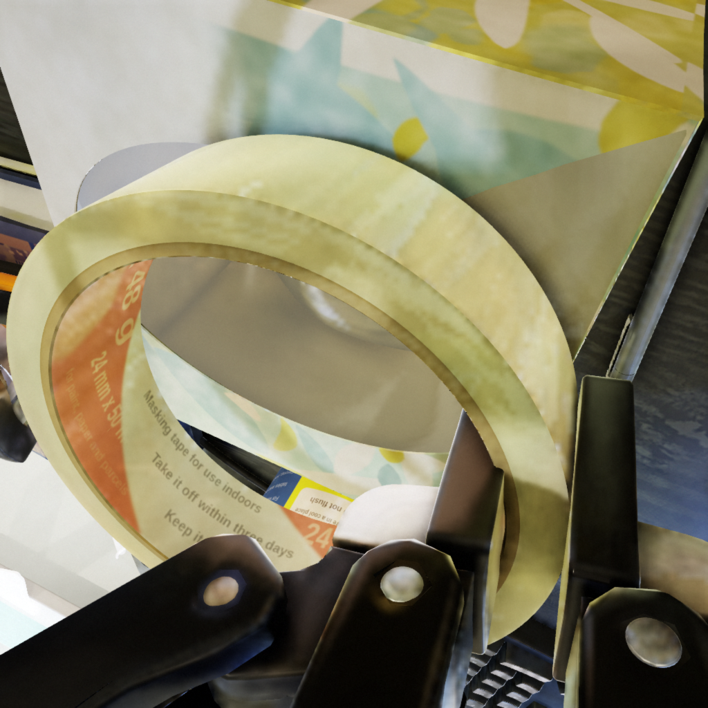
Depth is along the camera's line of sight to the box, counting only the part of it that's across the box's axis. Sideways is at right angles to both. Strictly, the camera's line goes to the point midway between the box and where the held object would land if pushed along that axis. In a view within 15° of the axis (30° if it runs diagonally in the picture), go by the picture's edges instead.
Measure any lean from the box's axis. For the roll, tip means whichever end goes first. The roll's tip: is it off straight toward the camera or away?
Away, by 10°.
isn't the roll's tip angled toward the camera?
no
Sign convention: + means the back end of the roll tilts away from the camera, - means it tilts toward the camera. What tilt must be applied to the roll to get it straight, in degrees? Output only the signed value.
+10
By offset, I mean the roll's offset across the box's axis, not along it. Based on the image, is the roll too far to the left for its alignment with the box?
No
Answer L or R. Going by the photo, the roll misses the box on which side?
R
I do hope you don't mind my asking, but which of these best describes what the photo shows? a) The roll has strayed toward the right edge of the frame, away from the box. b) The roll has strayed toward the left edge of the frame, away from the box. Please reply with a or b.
a
